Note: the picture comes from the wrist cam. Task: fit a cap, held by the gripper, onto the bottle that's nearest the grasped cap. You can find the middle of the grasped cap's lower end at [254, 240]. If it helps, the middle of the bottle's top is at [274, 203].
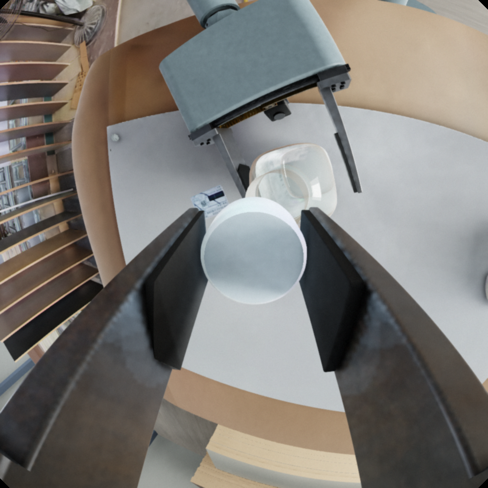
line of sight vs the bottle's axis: 19°
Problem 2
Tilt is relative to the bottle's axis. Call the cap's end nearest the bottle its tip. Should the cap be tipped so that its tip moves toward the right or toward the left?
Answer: Its tip should move toward the right.
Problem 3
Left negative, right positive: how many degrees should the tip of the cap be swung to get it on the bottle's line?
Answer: 18°
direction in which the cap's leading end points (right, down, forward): [0.05, -0.35, 0.94]
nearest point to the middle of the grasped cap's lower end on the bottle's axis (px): [255, 221]
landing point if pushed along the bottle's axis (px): [272, 218]
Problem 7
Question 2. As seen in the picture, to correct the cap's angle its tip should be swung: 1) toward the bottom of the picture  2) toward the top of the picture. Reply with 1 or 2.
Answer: 2
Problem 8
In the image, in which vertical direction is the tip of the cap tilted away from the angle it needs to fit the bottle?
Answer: Down
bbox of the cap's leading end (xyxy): [210, 196, 298, 279]
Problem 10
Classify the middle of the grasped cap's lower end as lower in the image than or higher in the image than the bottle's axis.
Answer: lower
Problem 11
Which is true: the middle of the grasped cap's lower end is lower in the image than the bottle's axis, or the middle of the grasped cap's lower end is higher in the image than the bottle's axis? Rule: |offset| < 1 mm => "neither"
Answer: lower
